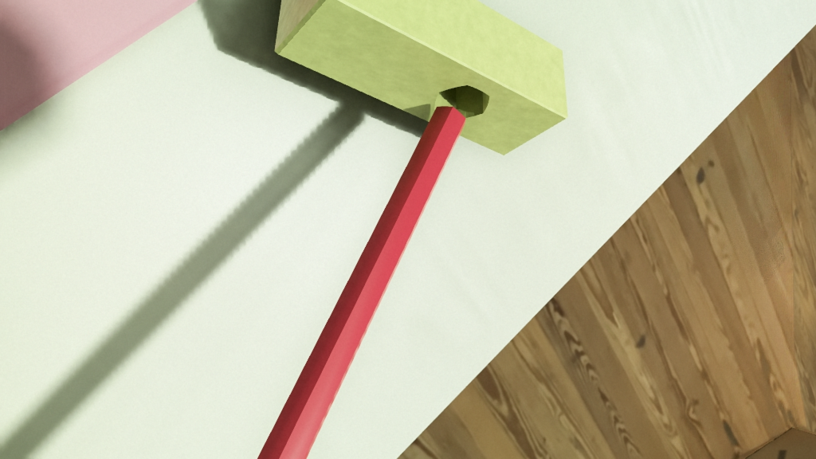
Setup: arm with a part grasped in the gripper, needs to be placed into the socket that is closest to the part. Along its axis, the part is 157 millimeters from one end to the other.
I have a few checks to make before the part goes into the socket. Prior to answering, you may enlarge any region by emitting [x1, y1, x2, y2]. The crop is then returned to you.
[360, 60, 520, 220]
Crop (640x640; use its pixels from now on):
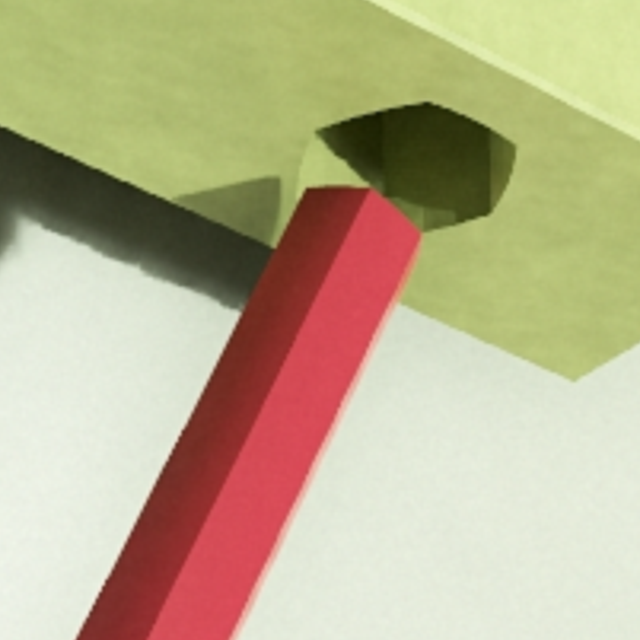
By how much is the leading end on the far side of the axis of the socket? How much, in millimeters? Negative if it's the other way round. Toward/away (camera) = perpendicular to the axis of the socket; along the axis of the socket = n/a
1.7
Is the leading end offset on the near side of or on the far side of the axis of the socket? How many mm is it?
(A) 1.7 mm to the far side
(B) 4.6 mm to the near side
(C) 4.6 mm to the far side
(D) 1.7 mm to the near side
A
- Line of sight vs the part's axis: 51 deg
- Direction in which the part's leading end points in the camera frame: [0.38, -0.79, 0.49]
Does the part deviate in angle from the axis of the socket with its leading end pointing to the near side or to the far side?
Far side
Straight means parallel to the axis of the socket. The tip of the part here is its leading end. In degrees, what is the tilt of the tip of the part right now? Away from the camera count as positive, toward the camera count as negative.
+8°
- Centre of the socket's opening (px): [405, 172]
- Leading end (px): [357, 233]
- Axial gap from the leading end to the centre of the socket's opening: 3.1 mm
